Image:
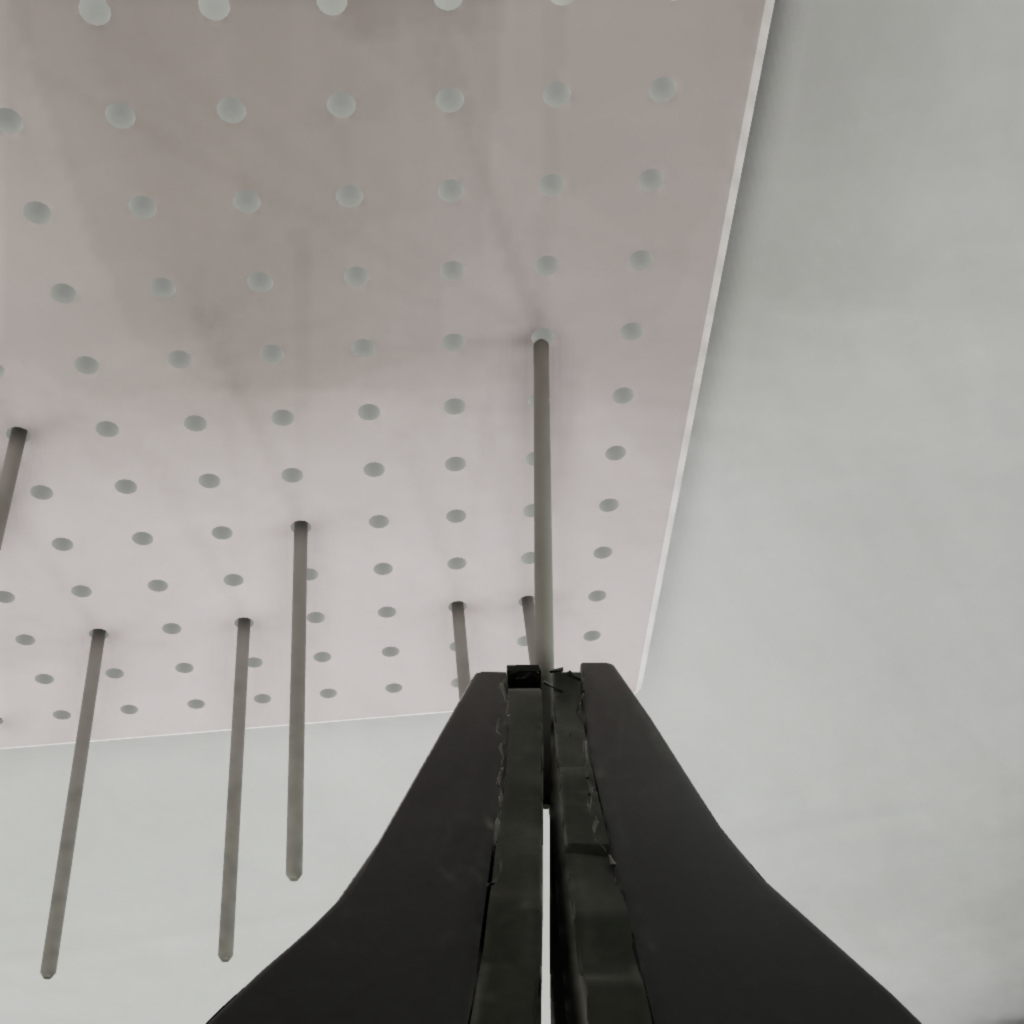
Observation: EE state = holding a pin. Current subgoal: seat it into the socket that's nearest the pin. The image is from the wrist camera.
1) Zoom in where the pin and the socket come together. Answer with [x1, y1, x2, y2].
[460, 310, 700, 550]
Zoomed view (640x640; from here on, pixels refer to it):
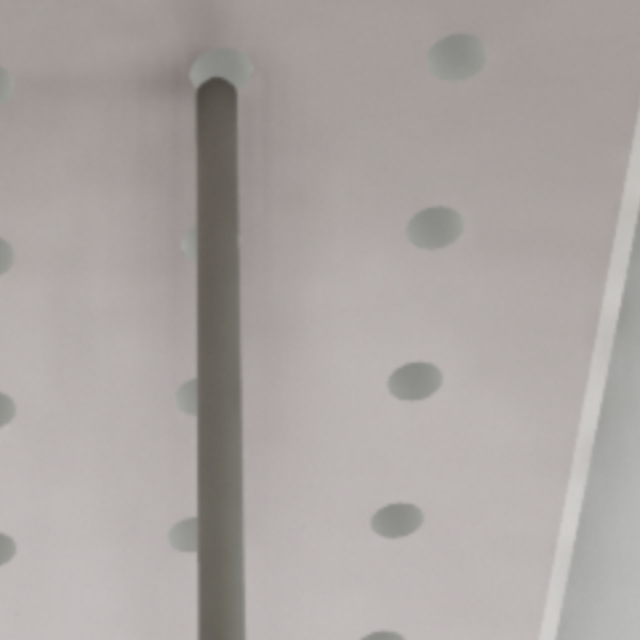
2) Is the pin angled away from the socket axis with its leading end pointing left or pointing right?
Right
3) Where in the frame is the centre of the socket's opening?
(220, 71)
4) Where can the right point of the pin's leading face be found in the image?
(236, 82)
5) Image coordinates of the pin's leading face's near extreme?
(213, 69)
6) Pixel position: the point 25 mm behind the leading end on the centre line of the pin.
(221, 549)
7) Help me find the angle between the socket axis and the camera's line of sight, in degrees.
41.6 degrees
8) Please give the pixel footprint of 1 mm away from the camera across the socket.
18.2
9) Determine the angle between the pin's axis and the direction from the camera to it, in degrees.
41.9 degrees
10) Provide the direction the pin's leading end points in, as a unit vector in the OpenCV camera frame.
[0.01, -0.77, 0.64]
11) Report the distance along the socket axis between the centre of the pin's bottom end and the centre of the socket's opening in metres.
0.0008 m
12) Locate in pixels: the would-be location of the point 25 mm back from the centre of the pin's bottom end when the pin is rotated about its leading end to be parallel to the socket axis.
(295, 541)
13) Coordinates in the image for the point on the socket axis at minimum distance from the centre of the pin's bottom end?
(222, 84)
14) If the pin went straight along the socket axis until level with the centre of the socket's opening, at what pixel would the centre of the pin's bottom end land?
(214, 71)
